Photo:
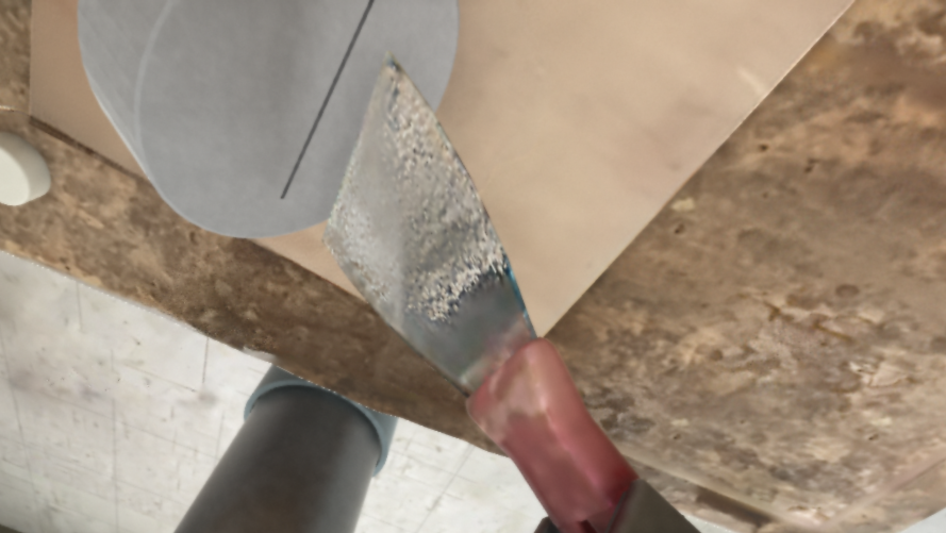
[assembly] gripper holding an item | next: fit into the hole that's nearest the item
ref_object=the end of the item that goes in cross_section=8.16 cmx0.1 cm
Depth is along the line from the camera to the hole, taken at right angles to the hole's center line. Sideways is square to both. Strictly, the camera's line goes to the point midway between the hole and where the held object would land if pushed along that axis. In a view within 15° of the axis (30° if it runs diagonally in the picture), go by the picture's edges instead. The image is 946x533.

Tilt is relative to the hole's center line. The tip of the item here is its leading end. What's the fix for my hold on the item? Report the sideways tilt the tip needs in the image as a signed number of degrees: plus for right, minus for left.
-5°

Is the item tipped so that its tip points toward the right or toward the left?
Its tip points toward the right.

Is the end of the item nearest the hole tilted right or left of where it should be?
right

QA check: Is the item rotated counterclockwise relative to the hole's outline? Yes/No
Yes

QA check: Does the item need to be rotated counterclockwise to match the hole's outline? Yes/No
No

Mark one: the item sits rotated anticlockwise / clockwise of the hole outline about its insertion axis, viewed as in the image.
anticlockwise

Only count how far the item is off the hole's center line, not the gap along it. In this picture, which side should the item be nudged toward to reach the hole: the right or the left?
It should be nudged toward the right.

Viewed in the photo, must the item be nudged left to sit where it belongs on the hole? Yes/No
No
